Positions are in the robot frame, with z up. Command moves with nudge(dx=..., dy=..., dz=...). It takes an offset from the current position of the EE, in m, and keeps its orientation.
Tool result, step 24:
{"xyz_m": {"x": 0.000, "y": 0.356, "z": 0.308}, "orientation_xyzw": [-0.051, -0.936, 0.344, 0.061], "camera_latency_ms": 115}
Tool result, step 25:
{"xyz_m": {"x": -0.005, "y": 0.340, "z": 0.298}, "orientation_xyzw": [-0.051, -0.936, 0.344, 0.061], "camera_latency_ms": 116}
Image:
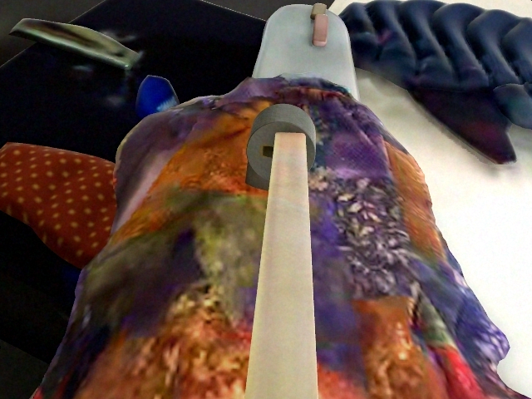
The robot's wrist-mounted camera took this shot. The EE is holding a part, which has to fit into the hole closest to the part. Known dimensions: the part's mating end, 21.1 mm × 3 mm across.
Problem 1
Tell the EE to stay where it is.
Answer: nudge(dx=0.000, dy=0.000, dz=0.000)
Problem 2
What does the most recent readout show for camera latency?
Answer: 116 ms
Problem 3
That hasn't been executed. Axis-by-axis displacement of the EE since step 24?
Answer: {"x": -0.005, "y": -0.016, "z": -0.010}
